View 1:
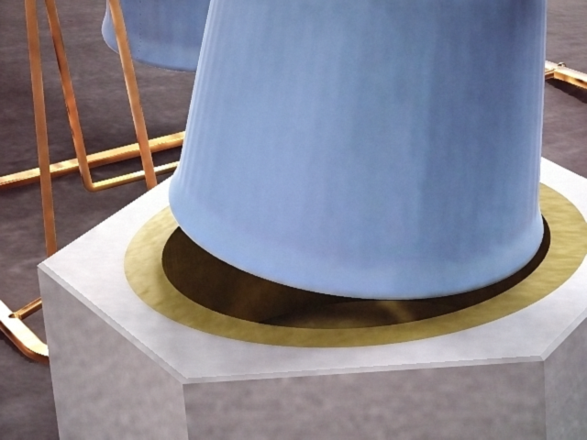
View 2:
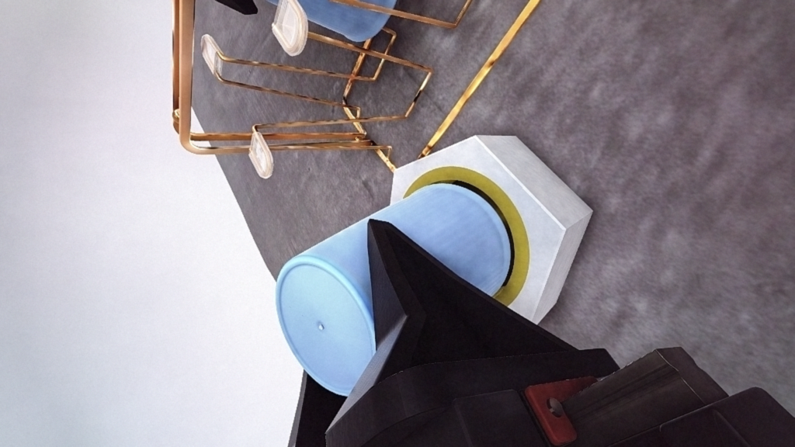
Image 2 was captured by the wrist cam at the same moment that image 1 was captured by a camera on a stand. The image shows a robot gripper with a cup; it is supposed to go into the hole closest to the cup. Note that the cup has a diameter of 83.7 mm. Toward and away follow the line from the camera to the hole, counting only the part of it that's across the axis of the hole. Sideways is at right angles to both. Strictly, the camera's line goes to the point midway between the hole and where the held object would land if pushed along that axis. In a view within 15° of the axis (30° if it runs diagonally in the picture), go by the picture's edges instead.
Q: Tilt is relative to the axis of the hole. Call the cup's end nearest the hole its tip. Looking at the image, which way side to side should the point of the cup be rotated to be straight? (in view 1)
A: Right
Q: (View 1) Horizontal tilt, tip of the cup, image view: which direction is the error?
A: Left
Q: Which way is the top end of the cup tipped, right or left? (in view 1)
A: It's tipped right.
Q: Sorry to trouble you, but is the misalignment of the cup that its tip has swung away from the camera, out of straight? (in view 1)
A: Yes
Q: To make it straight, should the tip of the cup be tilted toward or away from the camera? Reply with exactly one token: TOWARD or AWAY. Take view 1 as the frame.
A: TOWARD
